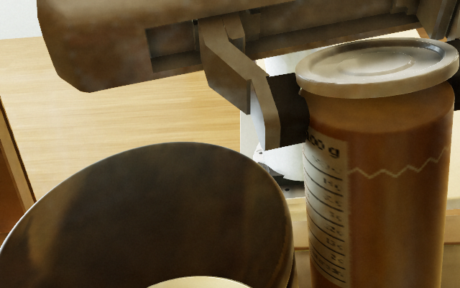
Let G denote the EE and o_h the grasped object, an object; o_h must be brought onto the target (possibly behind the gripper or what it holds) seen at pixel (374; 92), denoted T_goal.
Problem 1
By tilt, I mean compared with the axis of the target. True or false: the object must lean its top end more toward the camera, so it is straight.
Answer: True
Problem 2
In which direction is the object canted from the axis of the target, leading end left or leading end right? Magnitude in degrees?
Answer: Right, 4°
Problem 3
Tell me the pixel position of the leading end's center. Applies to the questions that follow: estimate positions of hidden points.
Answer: (375, 72)
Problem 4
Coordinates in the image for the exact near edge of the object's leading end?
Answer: (374, 98)
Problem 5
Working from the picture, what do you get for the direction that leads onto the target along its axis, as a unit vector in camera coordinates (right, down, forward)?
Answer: [0.12, 0.83, 0.54]
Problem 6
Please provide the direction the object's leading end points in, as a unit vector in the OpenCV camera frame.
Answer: [0.15, 0.92, 0.37]
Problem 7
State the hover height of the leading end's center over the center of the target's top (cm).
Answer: 0.74 cm
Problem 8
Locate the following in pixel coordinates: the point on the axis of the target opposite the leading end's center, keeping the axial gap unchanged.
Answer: (374, 71)
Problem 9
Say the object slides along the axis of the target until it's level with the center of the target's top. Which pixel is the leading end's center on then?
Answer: (375, 92)
